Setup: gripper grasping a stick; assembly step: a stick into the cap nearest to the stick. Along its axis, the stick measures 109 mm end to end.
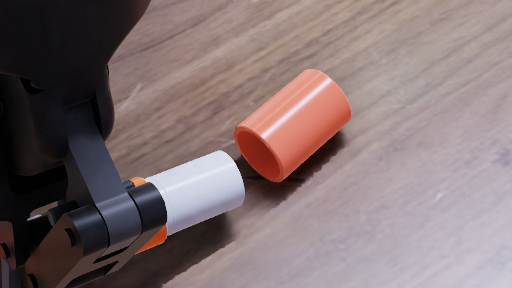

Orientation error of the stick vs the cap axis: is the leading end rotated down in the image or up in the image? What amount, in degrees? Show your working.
Leading end at (229, 178)
20 mm back along its center line: (179, 198)
If it were straight, that would be at (187, 213)
The difference has a component of 17.3 px up in the image
At about 2.94 px/mm, that's 17.3 / 2.94 = 5.9 mm
Its back end leans asin(5.9 / 20) = 17° that way, so its leading end points down in the image
Answer: 17 degrees down
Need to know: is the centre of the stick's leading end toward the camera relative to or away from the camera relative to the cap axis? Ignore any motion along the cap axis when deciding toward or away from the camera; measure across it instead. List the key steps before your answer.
Leading end at (229, 178), cap at (258, 154)
Gap along the axis ≈ 15.3 mm
Pushed straight in, it lands at (259, 151)
Its miss has a component of 3.2 px toward the camera
Scale that way ≈ 1.09 px/mm
Offset = 3.2 / 1.09 = 2.9 mm
Answer: Toward
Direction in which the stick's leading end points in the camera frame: [0.84, -0.33, 0.44]
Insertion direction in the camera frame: [0.70, -0.60, 0.39]
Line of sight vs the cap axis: 67 degrees
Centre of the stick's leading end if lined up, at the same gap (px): (227, 181)
